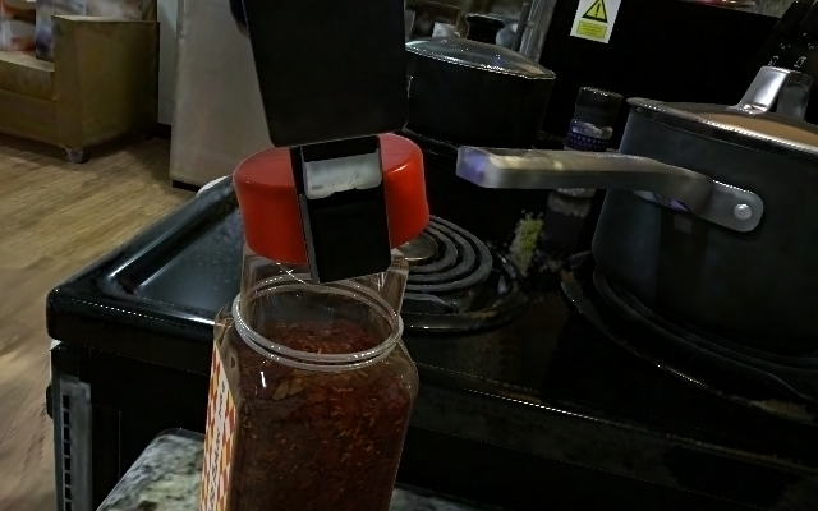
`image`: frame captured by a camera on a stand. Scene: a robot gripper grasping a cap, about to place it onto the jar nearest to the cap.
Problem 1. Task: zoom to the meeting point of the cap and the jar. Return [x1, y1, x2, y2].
[120, 110, 420, 410]
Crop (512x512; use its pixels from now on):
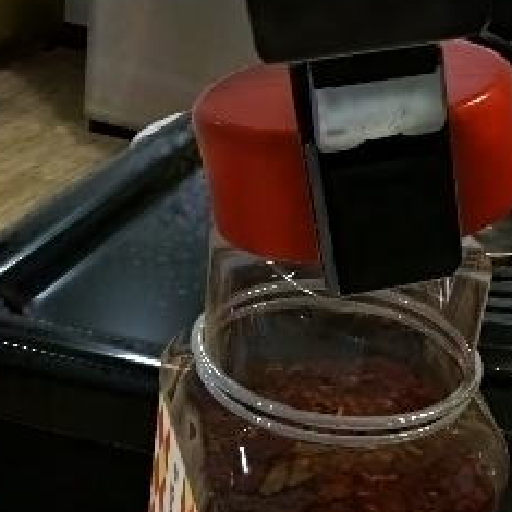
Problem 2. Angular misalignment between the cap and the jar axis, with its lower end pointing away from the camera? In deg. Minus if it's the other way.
2.8
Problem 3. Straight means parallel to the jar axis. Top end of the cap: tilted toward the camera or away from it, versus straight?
Toward
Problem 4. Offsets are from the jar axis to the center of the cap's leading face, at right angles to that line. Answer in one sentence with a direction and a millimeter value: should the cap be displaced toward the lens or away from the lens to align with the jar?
It should be displaced 4 mm toward the lens.
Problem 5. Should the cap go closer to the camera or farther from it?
Closer
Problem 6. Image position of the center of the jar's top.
(354, 244)
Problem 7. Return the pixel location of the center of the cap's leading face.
(371, 196)
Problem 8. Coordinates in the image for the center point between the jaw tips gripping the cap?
(376, 218)
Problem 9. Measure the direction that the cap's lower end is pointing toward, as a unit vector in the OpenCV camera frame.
[0.09, 0.89, 0.44]
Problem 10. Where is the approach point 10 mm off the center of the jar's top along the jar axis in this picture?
(362, 193)
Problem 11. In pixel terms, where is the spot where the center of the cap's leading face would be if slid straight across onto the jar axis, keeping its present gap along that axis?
(361, 202)
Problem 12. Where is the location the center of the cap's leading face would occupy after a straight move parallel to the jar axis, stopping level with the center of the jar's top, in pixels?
(365, 237)
